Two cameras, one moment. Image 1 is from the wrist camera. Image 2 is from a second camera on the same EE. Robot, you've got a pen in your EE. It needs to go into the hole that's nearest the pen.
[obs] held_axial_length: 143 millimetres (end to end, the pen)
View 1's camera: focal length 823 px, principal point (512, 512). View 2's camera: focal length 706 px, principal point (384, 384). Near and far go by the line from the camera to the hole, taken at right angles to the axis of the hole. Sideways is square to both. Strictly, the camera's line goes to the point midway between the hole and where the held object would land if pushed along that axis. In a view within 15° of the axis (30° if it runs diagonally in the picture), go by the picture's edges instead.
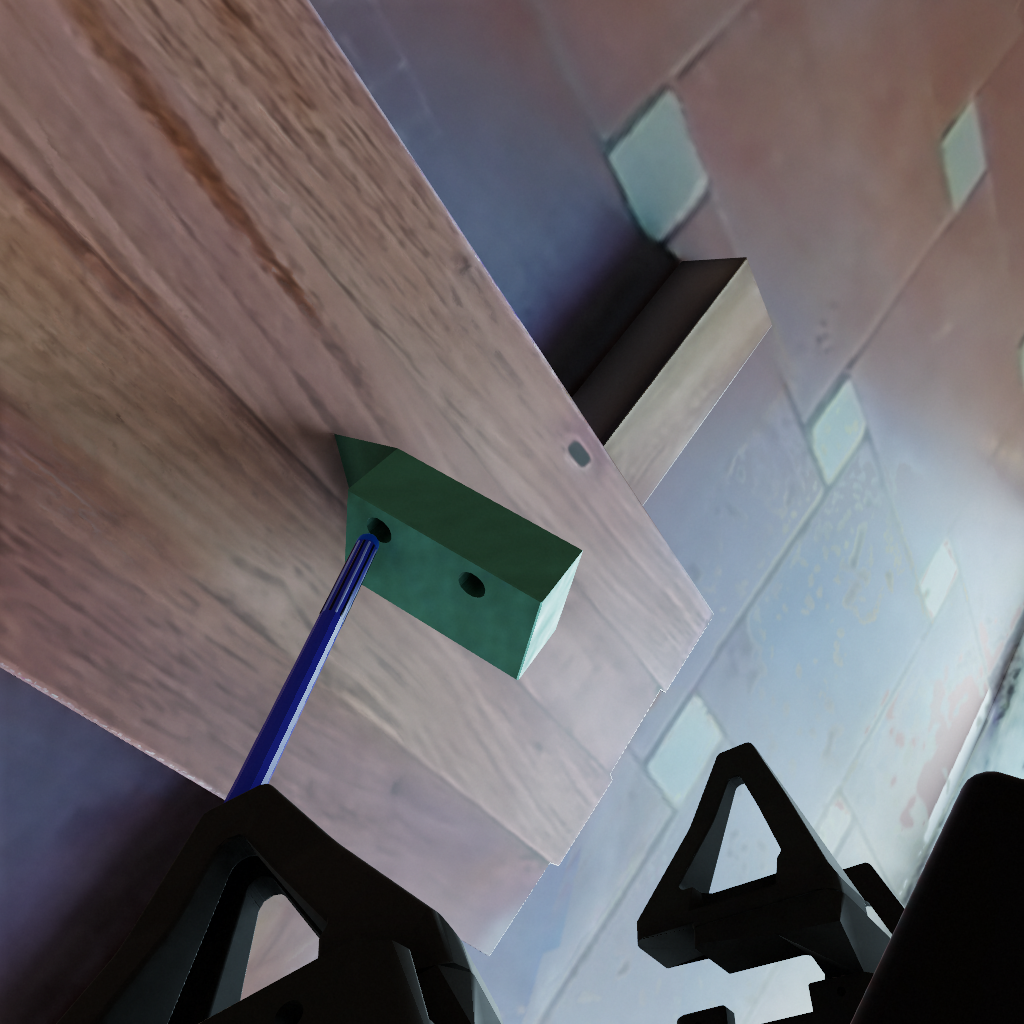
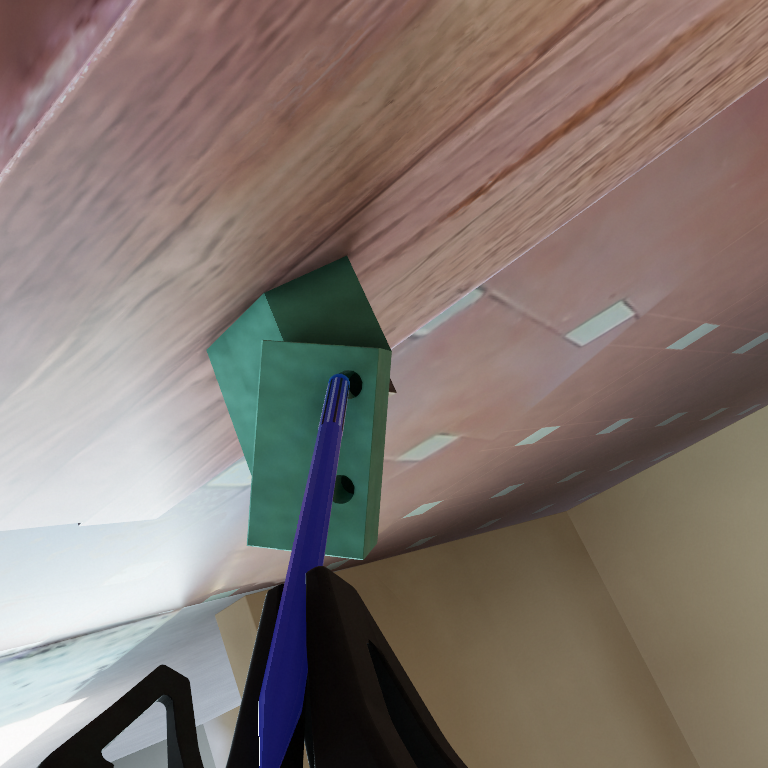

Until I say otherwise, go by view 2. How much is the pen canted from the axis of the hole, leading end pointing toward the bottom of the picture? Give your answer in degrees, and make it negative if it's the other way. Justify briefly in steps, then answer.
Leading end at (339, 381)
50 mm back along its center line: (326, 455)
If it were straight, that would be at (292, 381)
The difference has a component of 74.3 px toward the bottom of the picture
At about 4.02 px/mm, that's 74.3 / 4.02 = 18.5 mm
Its tail end leans asin(18.5 / 50) = 22° that way, so its leading end points toward the top of the picture
Answer: -22

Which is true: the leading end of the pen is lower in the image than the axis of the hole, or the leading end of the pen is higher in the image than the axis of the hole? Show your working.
Leading end at (339, 381), hole at (348, 384)
Gap along the axis ≈ 3.4 mm
Pushed straight in, it lands at (341, 381)
Its miss has a component of 2.8 px toward the top of the picture
Scale that way ≈ 3.12 px/mm
Offset = 2.8 / 3.12 = 0.9 mm
Answer: higher

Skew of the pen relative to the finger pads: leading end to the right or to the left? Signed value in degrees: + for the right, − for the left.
+3

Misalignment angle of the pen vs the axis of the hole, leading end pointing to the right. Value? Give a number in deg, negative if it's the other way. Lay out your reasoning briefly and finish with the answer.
Leading end at (339, 381)
50 mm back along its center line: (326, 455)
If it were straight, that would be at (292, 381)
The difference has a component of 29.4 px to the right
At about 3.89 px/mm, that's 29.4 / 3.89 = 7.6 mm
Its tail end leans asin(7.6 / 50) = 9° that way, so its leading end points to the left
Answer: -9

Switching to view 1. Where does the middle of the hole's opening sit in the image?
(378, 530)

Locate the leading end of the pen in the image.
(369, 540)

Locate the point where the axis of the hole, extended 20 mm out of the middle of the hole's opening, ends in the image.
(336, 569)

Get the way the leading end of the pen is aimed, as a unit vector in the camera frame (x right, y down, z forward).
[0.13, -0.54, 0.83]

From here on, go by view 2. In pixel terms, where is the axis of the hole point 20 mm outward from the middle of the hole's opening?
(333, 384)

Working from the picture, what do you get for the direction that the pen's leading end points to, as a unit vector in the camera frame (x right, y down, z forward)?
[0.01, -0.37, 0.93]

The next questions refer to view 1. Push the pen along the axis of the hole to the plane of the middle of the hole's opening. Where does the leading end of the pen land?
(376, 533)
